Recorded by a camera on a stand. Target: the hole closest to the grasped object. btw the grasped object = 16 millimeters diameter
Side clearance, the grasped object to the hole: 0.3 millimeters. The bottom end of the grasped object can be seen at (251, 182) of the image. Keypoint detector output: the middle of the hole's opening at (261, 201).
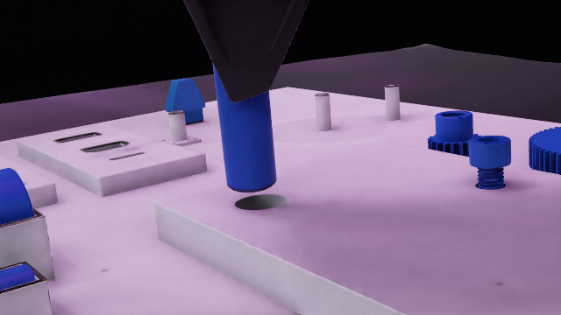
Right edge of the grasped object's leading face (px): (277, 179)
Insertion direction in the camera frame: [0.09, 0.97, 0.24]
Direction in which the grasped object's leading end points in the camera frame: [0.08, 0.91, 0.40]
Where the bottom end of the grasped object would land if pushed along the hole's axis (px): (254, 204)
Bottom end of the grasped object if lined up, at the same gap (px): (259, 179)
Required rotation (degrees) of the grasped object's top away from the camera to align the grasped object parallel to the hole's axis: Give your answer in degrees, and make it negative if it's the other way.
10
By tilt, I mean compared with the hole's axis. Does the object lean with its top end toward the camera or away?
toward
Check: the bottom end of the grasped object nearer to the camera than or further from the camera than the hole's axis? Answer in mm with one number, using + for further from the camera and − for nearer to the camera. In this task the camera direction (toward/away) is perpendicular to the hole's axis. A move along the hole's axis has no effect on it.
-2.9
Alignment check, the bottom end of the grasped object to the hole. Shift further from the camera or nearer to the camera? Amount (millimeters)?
Further, 2.9 mm
